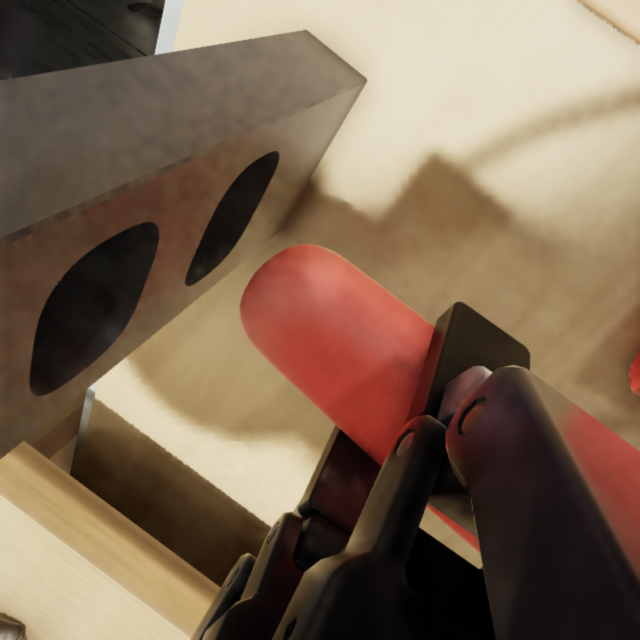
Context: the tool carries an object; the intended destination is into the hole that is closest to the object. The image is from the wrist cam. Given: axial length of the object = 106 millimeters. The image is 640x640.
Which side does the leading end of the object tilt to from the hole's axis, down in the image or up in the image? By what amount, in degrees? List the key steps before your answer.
Leading end at (258, 271)
30 mm back along its center line: (348, 349)
If it were straight, that would be at (351, 346)
The difference has a component of 4.0 px down in the image
At about 3.97 px/mm, that's 4.0 / 3.97 = 1.0 mm
Its back end leans asin(1.0 / 30) = 2° that way, so its leading end points up in the image
Final answer: up, 2°
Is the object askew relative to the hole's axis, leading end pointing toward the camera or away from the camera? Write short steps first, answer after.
If it were straight, the object would be seen about 81° from end-on
It's seen about 80° from end-on
Its back end leans 81 - 80 = 1° toward the camera, so its leading end points away from the camera
Final answer: away
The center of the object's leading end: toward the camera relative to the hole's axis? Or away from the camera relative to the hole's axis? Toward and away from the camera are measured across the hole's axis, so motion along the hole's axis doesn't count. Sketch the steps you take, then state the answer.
Leading end at (258, 271), hole at (231, 222)
Gap along the axis ≈ 10.9 mm
Pushed straight in, it lands at (225, 244)
Its miss has a component of 8.8 px away from the camera
Scale that way ≈ 1.04 px/mm
Offset = 8.8 / 1.04 = 8.5 mm
Final answer: away
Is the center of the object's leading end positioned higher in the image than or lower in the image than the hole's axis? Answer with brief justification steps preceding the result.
Leading end at (258, 271), hole at (231, 222)
Gap along the axis ≈ 10.9 mm
Pushed straight in, it lands at (225, 244)
Its miss has a component of 20.9 px down in the image
Scale that way ≈ 4.11 px/mm
Offset = 20.9 / 4.11 = 5.1 mm
Final answer: lower
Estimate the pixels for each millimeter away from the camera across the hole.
1.1
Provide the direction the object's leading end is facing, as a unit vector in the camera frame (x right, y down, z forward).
[-0.76, -0.65, 0.02]
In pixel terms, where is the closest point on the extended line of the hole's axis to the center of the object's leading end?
(267, 252)
